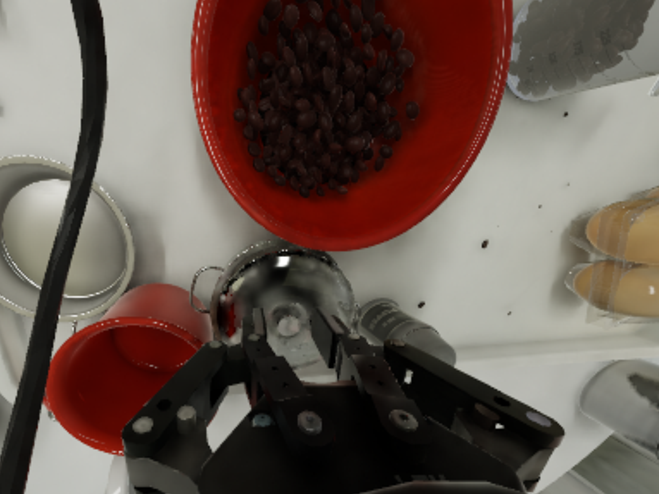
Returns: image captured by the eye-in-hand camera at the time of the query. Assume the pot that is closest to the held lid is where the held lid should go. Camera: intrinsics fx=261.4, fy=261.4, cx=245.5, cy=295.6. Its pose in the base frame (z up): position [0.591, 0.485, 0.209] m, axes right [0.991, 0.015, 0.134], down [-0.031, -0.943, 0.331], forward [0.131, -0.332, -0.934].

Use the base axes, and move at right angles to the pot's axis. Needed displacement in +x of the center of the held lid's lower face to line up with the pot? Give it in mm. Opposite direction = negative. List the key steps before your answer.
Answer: Move right ≈ -1.5 mm, along [1.00, 0.02, 0.00]
Move down in the image ≈ -2.1 mm, along [0.02, -1.00, 0.00]
x: -1.5 × 1.0 + -2.1 × 0.02 = -1.5 mm
So: -1.5
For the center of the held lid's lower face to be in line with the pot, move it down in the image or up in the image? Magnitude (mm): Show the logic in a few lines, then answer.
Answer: Leading end at x=285, y=317, pot at x=281, y=310
Gap along the axis ≈ 7.2 mm
Pushed straight on, it lands at x=283, y=312
Its miss has a component of 2.7 px down in the image
Scale that way ≈ 1.32 px/mm
Offset = 2.7 / 1.32 = 2.0 mm
So: 2.0 mm up
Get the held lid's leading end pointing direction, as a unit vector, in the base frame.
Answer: [0.09, 0.11, -0.99]
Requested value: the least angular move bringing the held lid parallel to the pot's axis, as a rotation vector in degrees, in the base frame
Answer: [-6, 5, 0]
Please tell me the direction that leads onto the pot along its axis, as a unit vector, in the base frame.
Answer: [0.00, 0.00, -1.00]
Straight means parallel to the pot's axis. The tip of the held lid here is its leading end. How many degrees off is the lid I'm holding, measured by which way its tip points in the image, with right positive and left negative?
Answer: 6°
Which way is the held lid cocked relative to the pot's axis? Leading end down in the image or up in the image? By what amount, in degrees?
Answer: 6° up
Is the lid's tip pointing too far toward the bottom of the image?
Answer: No
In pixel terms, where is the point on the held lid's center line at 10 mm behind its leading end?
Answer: x=288, y=324
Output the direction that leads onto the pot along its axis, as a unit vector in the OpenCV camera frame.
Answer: [-0.13, -0.33, 0.93]
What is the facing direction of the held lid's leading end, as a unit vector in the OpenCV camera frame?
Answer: [-0.04, -0.43, 0.90]
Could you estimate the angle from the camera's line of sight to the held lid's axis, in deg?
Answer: 32
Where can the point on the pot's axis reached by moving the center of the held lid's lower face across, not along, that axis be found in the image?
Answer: x=284, y=314
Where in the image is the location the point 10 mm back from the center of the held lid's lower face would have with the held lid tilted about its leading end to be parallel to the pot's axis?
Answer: x=290, y=323
